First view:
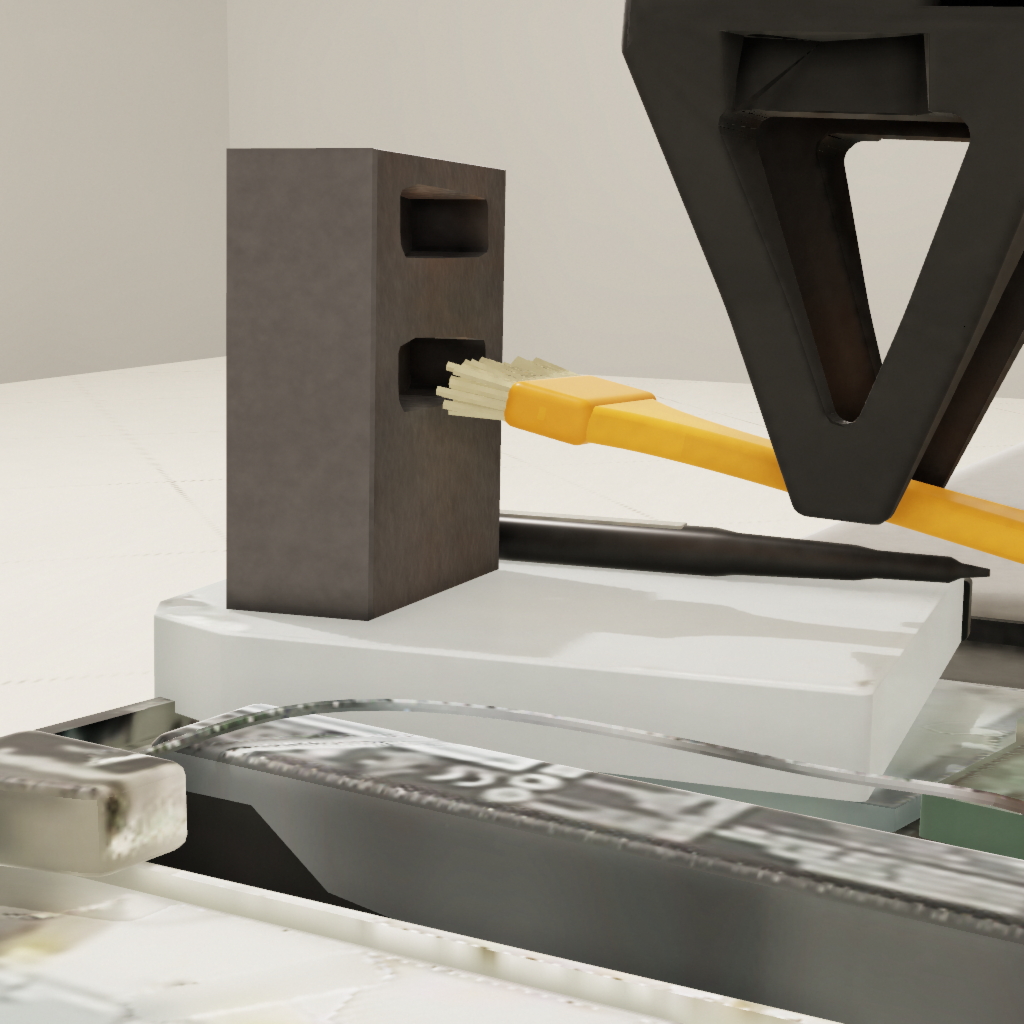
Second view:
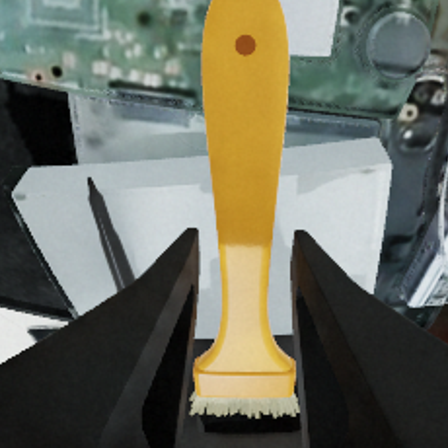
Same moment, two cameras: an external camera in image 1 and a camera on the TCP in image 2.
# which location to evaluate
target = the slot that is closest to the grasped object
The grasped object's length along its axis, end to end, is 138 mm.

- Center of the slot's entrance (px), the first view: (444, 370)
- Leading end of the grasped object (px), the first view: (485, 380)
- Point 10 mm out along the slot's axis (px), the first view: (499, 372)
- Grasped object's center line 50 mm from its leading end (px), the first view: (756, 458)
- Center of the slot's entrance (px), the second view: (253, 419)
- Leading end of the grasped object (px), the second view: (244, 410)
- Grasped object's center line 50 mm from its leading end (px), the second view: (245, 310)
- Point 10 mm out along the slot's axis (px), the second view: (250, 409)
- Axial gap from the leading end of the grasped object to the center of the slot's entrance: 6.6 mm
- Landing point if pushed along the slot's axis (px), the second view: (246, 416)
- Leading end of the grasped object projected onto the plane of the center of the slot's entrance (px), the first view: (449, 379)
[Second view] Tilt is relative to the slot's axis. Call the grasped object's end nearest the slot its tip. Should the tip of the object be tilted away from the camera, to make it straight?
Yes
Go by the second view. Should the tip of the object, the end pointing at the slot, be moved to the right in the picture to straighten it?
Yes
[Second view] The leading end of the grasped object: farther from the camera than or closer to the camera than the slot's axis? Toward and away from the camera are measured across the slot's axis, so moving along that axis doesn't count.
Farther
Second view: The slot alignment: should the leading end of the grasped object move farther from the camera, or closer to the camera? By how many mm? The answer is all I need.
Closer, 2.0 mm
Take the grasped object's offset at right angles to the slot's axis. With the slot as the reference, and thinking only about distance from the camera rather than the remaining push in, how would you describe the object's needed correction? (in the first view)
Closer to the camera
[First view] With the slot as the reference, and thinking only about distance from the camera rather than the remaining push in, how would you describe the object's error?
Further from the camera than the target
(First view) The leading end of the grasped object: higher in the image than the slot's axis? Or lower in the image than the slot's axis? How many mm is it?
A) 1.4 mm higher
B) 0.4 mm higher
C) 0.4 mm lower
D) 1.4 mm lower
D
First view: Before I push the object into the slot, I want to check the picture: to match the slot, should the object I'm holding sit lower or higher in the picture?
higher
